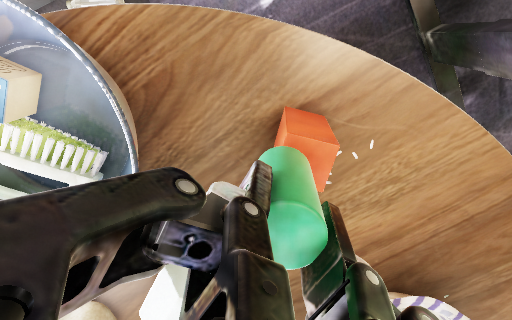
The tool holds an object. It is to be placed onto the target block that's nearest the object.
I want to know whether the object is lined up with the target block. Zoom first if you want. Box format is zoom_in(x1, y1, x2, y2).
zoom_in(180, 80, 360, 260)
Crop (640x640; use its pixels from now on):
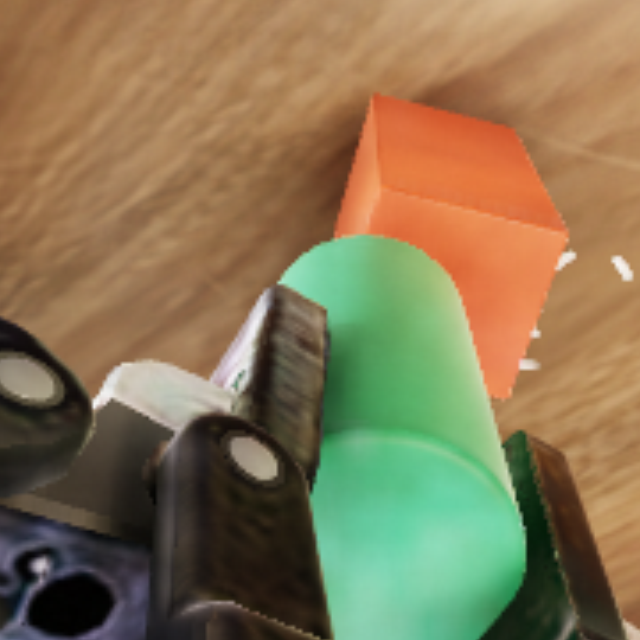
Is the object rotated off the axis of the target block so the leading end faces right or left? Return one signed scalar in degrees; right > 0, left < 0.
-0.2
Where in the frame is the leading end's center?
(366, 324)
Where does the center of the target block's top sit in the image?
(446, 297)
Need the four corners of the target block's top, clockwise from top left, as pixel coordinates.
(379, 183), (572, 232), (508, 402), (328, 357)
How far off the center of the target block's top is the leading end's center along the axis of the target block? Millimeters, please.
4.7 mm
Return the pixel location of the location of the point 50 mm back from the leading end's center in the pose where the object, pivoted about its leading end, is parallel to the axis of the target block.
(371, 517)
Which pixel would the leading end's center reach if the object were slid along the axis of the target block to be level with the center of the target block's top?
(365, 311)
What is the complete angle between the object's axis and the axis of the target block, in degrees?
0.7 degrees
